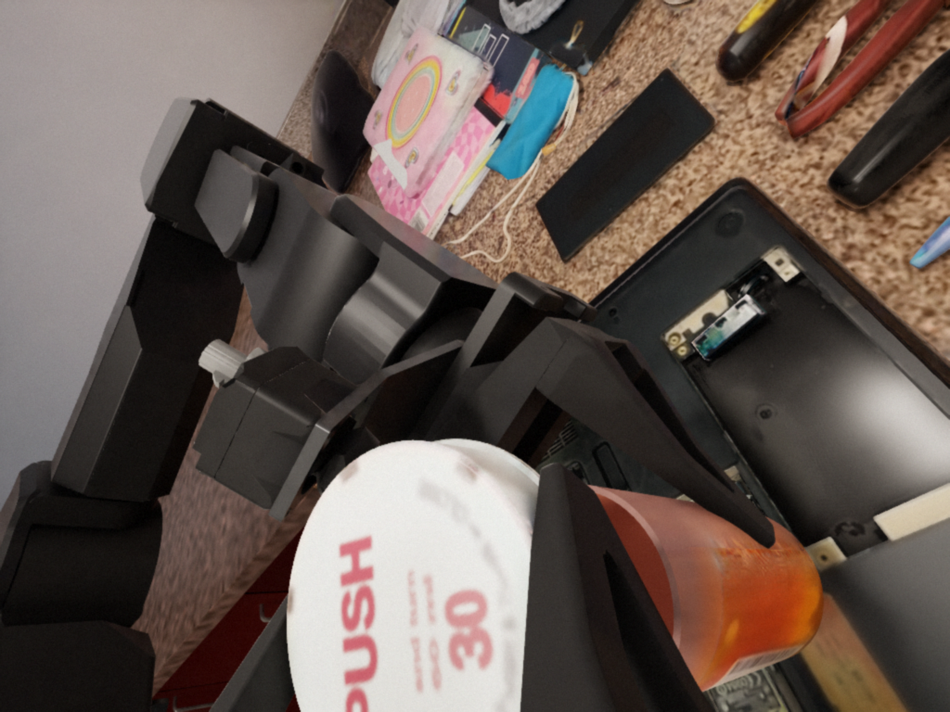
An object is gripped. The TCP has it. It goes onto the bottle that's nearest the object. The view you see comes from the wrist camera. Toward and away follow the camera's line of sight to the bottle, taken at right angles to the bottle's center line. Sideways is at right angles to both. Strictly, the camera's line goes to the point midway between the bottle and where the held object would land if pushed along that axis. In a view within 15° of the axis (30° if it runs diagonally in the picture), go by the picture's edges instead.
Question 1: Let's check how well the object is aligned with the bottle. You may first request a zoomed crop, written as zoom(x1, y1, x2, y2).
zoom(200, 162, 750, 712)
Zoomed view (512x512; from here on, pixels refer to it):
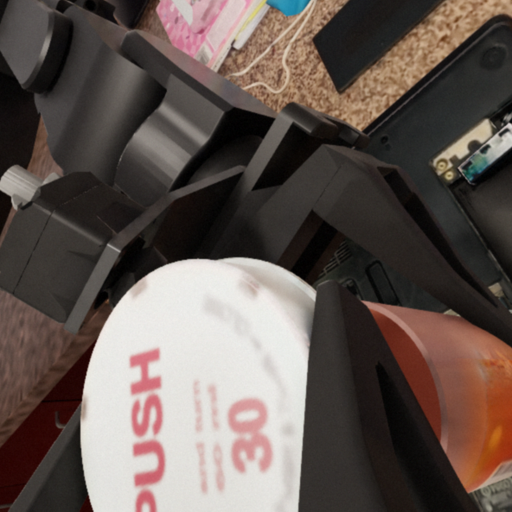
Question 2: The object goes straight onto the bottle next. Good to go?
Not yet. Swing the object's back end 6° up in the image and 13° away from the camera, pivoting on its leading end. Then slide it straight on.
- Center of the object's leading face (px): (231, 408)
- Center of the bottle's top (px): (351, 402)
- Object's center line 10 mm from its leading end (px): (197, 417)
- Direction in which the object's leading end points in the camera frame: [0.56, 0.23, 0.79]
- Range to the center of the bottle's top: 13.2 cm
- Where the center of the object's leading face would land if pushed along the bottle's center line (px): (350, 400)
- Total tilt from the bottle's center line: 14°
